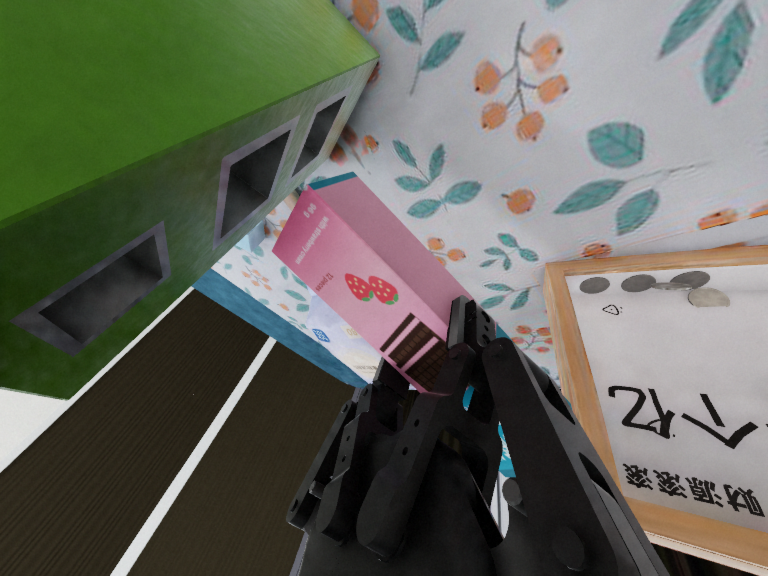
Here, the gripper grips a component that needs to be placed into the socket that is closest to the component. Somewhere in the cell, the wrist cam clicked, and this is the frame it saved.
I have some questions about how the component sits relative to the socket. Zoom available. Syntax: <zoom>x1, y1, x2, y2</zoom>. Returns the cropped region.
<zoom>140, 10, 510, 380</zoom>
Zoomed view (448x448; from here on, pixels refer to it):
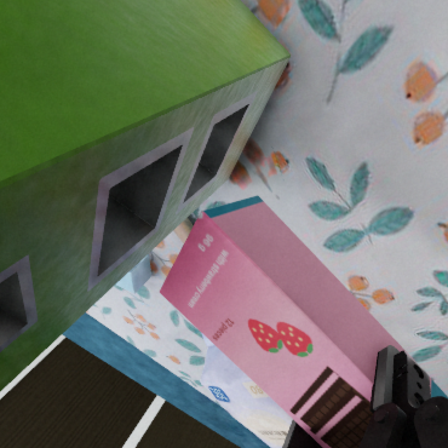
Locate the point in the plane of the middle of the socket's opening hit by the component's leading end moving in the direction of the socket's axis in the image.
[152, 201]
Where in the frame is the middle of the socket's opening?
[138, 213]
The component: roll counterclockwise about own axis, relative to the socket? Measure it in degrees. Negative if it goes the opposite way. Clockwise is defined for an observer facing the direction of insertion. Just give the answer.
-8
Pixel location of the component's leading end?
[207, 242]
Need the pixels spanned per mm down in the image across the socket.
2.3
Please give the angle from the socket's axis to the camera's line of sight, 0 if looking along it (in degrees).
73
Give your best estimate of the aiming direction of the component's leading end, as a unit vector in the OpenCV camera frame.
[-0.70, -0.70, -0.11]
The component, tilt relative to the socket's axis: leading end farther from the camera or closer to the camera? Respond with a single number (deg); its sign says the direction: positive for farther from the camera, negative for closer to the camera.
12
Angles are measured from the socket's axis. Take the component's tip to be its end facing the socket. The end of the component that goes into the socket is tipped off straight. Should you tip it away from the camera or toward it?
toward
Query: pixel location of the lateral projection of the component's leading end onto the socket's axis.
[196, 255]
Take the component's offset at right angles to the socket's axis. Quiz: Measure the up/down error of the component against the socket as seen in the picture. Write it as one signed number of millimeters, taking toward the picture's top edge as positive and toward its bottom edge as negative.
+8.1 mm
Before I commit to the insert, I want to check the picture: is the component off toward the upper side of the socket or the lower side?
It's off toward the upper side in the picture.
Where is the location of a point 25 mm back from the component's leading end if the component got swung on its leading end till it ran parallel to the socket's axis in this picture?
[250, 274]
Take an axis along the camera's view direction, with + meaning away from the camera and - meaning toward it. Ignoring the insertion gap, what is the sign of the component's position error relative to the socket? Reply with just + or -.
+
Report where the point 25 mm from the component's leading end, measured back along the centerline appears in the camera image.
[245, 280]
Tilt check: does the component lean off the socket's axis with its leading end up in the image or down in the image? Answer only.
up
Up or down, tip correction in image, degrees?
Down 9°
